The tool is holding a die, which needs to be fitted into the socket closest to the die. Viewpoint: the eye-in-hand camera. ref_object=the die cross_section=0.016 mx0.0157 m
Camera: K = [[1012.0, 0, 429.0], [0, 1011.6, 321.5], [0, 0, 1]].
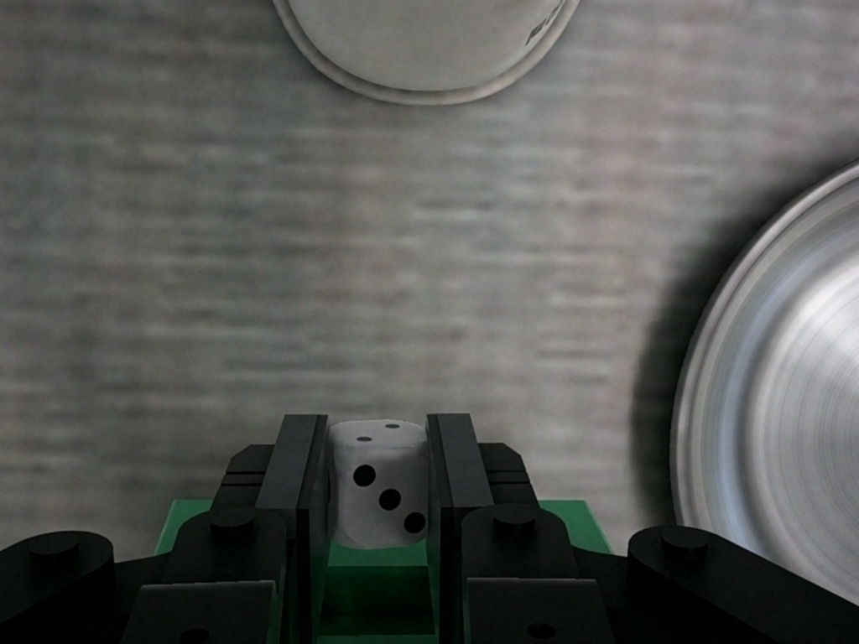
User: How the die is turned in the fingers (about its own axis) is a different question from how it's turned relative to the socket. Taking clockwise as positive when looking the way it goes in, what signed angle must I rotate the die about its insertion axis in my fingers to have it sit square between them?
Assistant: 14°

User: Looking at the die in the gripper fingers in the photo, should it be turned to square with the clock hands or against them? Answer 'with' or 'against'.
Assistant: with

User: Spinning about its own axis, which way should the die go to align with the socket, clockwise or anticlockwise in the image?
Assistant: It should go clockwise.

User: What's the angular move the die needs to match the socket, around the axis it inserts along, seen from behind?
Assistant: 12 degrees clockwise

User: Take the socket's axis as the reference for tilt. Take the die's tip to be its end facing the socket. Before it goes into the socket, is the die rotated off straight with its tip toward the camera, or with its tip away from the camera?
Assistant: It's rotated with its tip toward the camera.

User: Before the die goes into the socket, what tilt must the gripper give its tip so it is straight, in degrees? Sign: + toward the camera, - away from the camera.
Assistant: -4°
